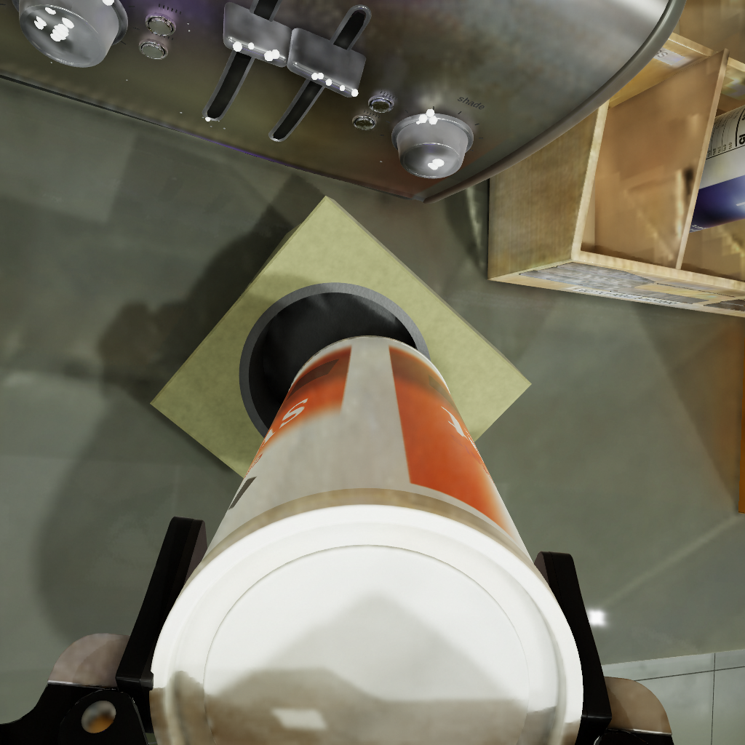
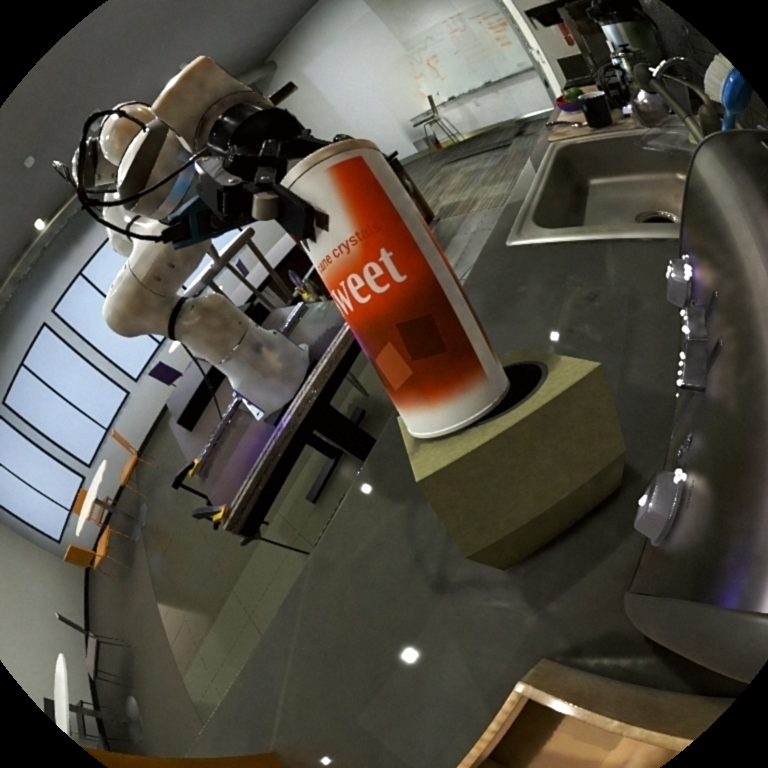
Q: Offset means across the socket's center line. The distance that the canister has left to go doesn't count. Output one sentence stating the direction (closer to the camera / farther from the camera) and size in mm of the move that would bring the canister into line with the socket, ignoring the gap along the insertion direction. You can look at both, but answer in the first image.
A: Move it 15.9 mm closer to the camera.
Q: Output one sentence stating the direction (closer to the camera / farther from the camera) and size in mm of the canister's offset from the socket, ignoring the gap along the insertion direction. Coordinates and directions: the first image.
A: The canister is 15.9 mm farther from the camera.
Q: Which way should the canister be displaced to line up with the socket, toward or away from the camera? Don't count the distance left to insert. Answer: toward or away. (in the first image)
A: toward
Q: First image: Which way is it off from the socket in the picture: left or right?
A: Right
